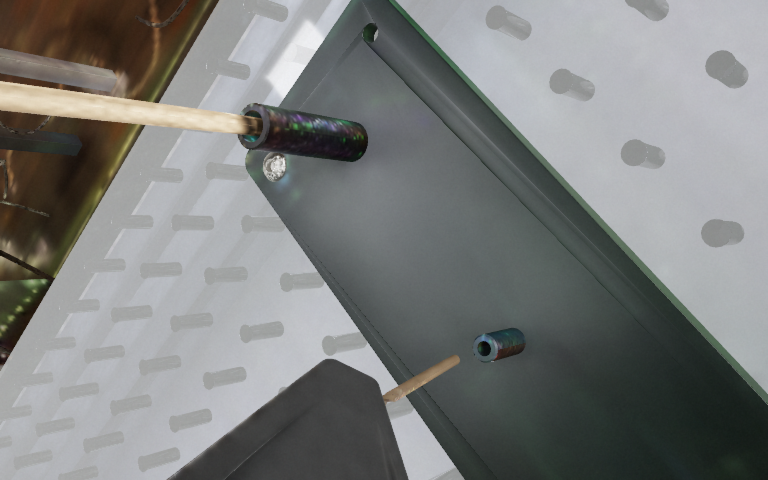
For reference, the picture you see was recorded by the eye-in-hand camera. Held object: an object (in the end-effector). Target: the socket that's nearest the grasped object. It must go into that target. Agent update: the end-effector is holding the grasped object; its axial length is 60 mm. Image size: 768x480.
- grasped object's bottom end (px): [455, 359]
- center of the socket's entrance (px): [484, 348]
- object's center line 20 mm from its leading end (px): [416, 382]
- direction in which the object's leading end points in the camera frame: [0.47, -0.09, 0.88]
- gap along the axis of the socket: 4.9 mm
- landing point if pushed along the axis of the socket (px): [466, 356]

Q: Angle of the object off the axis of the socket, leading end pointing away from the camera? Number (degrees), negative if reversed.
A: 6

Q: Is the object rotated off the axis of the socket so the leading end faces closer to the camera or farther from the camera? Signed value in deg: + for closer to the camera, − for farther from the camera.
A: -6

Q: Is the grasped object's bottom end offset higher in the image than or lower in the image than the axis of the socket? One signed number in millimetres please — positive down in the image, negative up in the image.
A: 0.7

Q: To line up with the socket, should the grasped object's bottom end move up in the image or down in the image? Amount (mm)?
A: 0.7 mm up

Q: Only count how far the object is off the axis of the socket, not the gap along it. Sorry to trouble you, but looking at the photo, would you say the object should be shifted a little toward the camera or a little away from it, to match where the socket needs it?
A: toward

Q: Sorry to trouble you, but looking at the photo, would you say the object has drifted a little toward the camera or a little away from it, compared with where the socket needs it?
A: away

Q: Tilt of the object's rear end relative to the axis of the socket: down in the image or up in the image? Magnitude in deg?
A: 7° down

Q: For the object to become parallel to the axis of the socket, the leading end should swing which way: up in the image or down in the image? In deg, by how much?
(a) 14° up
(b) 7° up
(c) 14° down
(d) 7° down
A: d
